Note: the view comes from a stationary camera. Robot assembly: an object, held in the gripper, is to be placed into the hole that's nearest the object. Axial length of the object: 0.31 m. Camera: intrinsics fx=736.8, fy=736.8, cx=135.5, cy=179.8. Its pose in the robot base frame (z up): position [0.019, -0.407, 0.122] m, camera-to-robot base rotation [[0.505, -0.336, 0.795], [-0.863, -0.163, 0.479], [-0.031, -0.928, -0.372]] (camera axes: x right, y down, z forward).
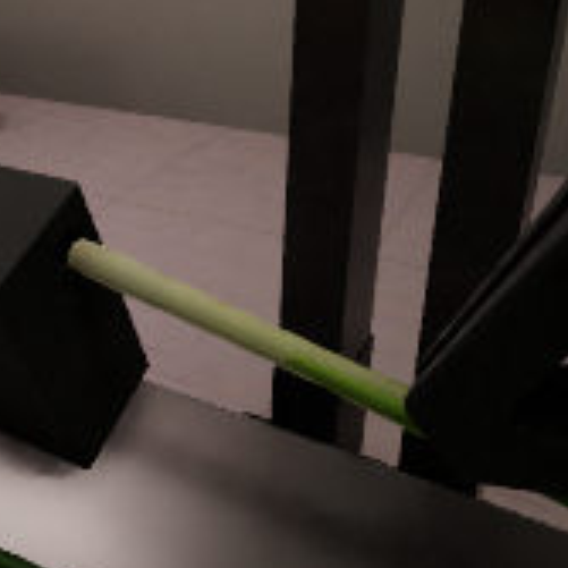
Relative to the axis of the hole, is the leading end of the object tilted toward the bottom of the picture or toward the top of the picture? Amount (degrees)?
9° up

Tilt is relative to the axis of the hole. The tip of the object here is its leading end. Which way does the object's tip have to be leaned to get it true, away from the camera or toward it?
Away

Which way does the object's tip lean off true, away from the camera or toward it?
Toward

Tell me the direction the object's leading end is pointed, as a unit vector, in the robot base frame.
[0.02, 0.98, 0.18]

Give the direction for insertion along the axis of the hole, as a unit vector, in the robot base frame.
[0.02, 1.00, 0.00]
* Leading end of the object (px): (71, 249)
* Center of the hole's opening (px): (70, 249)
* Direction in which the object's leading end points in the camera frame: [-0.84, -0.34, 0.42]
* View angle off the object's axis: 63°
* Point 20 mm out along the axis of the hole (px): (159, 274)

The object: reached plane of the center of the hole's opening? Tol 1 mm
Yes
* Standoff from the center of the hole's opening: 0.2 mm
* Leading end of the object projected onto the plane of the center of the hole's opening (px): (70, 249)
